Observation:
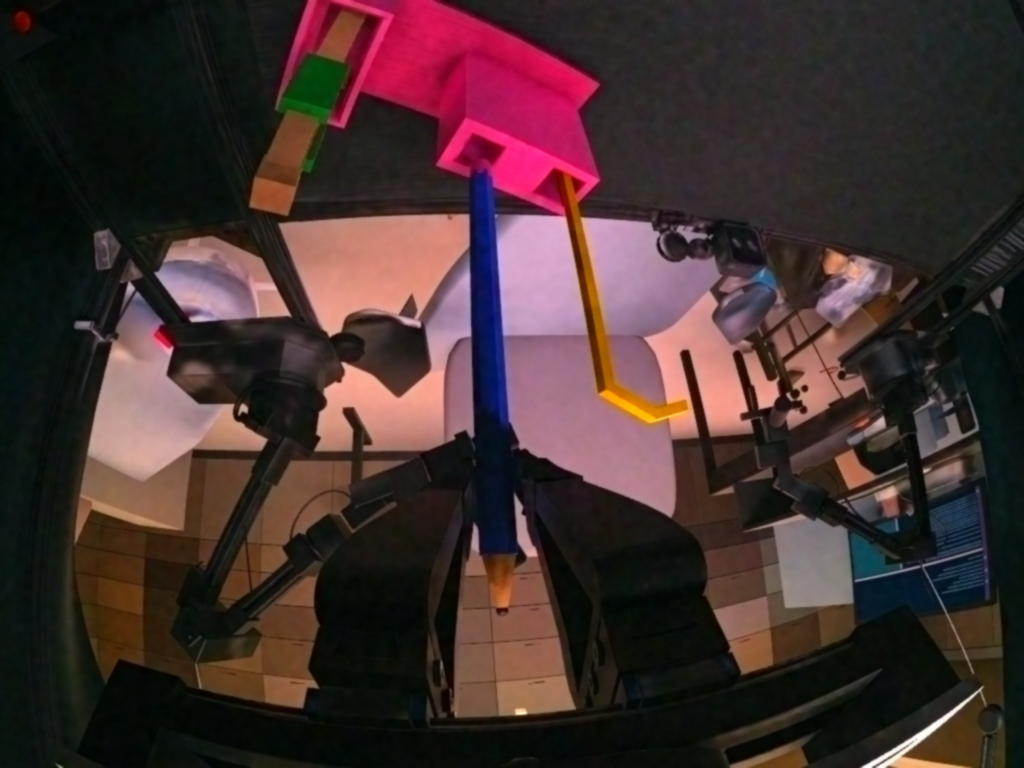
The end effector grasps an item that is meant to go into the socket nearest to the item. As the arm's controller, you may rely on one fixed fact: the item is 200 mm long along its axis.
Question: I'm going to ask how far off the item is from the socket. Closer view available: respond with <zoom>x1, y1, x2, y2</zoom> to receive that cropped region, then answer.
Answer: <zoom>410, 90, 530, 210</zoom>
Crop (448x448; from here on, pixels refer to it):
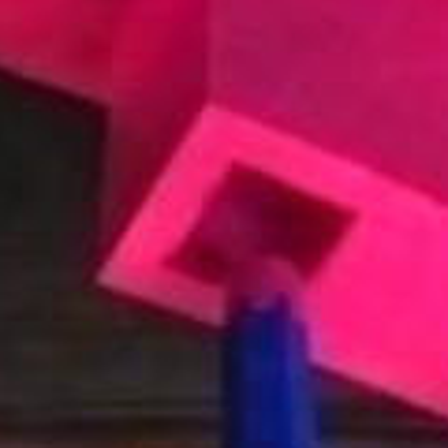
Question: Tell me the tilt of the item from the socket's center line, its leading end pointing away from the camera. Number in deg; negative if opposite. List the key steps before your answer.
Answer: If it were straight, the item would be seen about 38° from end-on
It's seen about 34° from end-on
Its tail end leans 38 - 34 = 4° nearer to the camera, so its leading end points further from the camera
Answer: 4
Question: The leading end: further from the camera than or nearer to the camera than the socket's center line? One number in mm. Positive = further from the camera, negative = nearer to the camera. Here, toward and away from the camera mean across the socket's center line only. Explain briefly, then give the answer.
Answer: Leading end at (262, 282), socket at (259, 238)
Gap along the axis ≈ 7.8 mm
Pushed straight in, it lands at (261, 249)
Its miss has a component of 10.5 px further from the camera
Scale that way ≈ 5.6 px/mm
Offset = 10.5 / 5.6 = 1.9 mm
Answer: 1.9
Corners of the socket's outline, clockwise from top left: (229, 161), (358, 214), (287, 311), (162, 264)
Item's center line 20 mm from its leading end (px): (265, 368)
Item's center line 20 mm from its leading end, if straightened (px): (266, 376)
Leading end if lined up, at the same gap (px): (260, 272)
